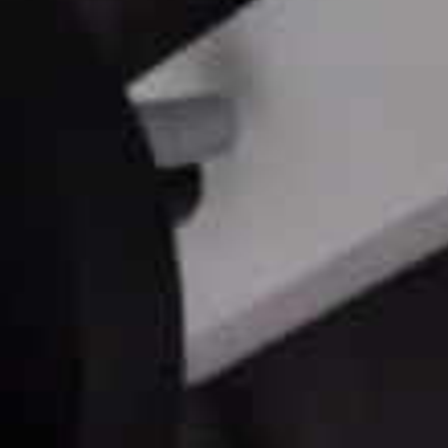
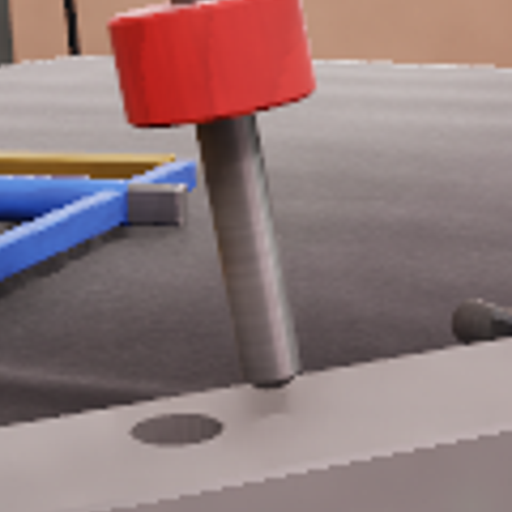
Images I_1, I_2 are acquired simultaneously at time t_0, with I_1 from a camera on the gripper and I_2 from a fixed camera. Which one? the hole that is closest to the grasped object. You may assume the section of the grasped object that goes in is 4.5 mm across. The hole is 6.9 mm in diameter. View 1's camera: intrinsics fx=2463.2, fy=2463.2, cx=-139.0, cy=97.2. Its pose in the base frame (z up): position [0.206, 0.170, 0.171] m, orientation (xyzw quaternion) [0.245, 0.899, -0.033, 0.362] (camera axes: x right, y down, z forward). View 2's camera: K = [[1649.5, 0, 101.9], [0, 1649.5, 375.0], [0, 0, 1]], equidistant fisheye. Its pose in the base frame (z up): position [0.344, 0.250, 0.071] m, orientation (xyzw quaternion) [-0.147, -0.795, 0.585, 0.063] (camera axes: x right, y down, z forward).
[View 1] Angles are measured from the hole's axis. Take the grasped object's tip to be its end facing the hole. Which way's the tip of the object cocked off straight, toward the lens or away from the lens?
Toward
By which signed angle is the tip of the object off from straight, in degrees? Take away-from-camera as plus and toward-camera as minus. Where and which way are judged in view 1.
-7°
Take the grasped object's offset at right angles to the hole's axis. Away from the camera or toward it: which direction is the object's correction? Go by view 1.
Away from the camera.
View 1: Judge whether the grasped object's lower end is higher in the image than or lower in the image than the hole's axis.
higher
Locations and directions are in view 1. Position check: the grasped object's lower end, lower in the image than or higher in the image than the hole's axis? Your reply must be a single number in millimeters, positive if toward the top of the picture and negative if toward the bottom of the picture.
2.8
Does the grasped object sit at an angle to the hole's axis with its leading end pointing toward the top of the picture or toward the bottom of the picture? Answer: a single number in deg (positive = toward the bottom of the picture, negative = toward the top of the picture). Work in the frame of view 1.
3
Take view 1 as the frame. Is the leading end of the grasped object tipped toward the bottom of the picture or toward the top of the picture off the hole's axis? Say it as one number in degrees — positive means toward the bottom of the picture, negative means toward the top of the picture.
3
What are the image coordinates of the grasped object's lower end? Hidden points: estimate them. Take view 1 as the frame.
(223, 124)
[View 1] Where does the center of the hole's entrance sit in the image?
(162, 180)
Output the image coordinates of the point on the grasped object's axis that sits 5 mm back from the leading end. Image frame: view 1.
(173, 131)
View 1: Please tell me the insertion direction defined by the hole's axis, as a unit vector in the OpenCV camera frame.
[0.67, -0.12, 0.74]
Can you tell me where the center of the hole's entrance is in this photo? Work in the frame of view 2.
(177, 429)
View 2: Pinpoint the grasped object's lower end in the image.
(273, 384)
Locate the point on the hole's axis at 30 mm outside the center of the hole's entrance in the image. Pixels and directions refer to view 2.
(150, 19)
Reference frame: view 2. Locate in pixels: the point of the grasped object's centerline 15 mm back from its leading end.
(237, 189)
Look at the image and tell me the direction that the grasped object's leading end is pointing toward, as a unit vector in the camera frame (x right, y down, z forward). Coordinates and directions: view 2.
[0.20, 0.95, 0.26]
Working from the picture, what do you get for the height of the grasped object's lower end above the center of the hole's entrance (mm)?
2.0 mm
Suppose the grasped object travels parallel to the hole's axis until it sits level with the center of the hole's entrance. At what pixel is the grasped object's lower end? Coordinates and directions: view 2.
(274, 408)
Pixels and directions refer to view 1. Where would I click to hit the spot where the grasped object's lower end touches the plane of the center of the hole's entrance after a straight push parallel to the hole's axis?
(239, 120)
